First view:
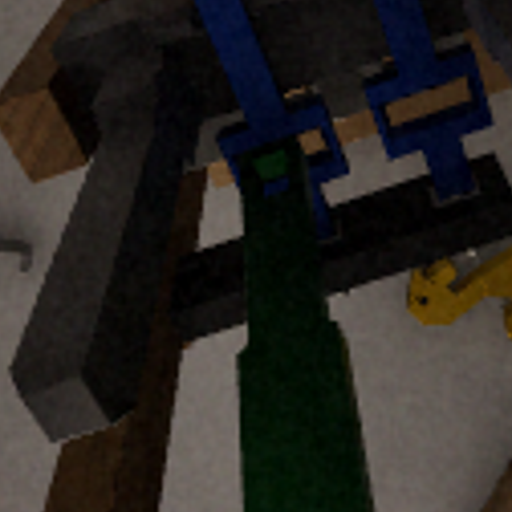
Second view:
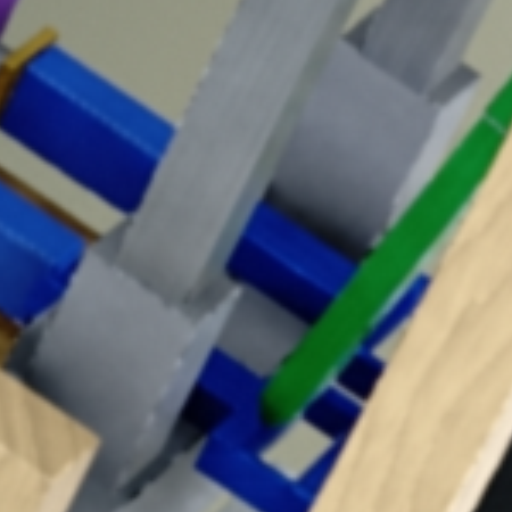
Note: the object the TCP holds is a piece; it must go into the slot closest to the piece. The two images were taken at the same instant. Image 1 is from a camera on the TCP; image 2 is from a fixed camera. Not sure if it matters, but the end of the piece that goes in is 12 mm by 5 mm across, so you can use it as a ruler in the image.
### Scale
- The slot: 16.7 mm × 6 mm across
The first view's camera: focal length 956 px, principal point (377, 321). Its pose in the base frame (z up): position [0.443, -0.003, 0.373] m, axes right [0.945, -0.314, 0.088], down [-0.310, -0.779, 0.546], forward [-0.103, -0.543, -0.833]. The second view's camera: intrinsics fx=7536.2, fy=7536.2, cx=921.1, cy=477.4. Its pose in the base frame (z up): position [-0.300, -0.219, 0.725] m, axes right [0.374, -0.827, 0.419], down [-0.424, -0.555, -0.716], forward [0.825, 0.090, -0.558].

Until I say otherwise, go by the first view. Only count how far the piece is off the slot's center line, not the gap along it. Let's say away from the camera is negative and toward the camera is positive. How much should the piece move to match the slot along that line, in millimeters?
-3.2 mm
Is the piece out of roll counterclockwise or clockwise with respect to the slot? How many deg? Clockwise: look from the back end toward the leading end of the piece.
counterclockwise, 1 degree
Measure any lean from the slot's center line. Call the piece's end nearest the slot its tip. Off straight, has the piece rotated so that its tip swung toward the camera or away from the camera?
Toward the camera
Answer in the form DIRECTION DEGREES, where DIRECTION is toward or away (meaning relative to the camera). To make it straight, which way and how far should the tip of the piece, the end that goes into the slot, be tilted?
away 9
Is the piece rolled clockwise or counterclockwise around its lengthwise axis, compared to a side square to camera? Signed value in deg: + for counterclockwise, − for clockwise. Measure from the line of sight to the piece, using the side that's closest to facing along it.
17
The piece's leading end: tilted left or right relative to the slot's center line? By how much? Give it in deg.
left, 3 degrees
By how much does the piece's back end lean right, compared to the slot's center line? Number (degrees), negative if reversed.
3
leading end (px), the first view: (271, 145)
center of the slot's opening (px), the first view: (284, 158)
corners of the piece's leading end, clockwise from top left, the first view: (244, 147), (292, 129), (298, 143), (250, 160)
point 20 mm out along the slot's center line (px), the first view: (284, 203)
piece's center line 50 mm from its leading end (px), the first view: (288, 316)
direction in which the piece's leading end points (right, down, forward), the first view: [-0.14, -0.66, 0.74]
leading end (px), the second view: (280, 407)
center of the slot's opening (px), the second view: (306, 431)
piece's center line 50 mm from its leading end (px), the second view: (496, 137)
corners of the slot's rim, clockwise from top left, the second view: (248, 446), (314, 384), (363, 416), (297, 479)
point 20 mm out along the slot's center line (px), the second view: (369, 309)
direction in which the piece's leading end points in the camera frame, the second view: [-0.55, 0.62, 0.57]
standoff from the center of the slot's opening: 1.5 mm
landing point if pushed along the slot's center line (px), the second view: (275, 417)
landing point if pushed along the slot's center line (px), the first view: (271, 142)
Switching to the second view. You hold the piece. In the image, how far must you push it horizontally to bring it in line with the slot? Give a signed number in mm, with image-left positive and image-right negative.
-4.0 mm
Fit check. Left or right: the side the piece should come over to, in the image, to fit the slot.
Right
